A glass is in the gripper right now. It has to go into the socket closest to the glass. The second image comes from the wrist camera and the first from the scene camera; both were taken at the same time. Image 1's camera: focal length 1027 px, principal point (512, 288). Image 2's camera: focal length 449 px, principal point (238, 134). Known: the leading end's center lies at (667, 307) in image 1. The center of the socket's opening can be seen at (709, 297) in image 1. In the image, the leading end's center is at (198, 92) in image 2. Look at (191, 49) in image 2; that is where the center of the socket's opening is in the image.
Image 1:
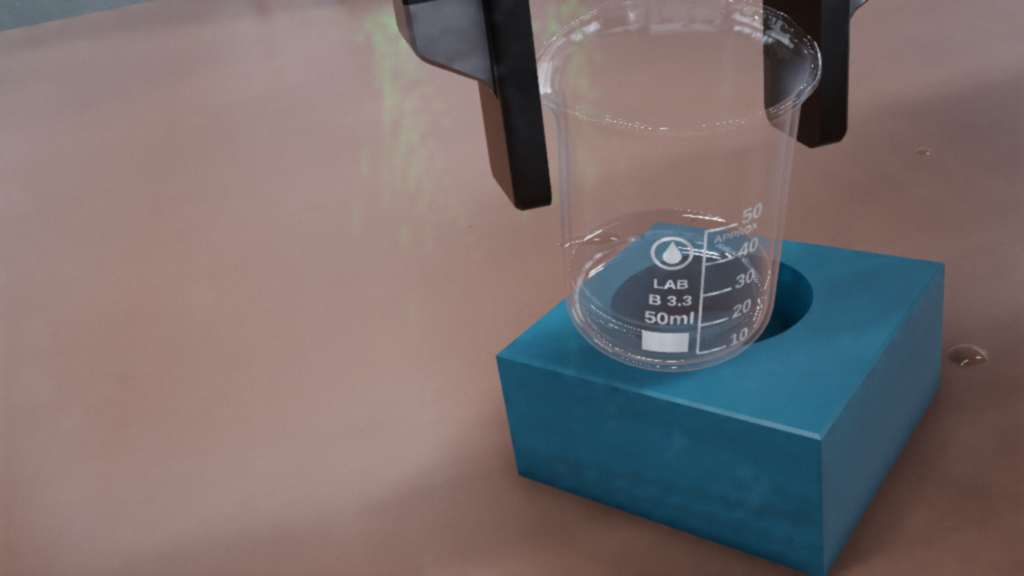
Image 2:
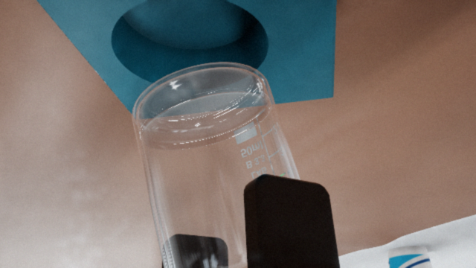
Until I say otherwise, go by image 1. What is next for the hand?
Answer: Swing the glass's rear end 6° left and 14° away from the camera, pivoting on its leading end. Move the glass 9.3 mm right and 12.4 mm away from the camera. Then slide it straight in.
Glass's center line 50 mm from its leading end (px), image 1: (676, 105)
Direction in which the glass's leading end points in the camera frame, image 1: [0.07, 0.74, 0.66]
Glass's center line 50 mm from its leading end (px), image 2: (241, 250)
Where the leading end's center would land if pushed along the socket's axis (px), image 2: (198, 78)
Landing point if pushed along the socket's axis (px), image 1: (669, 328)
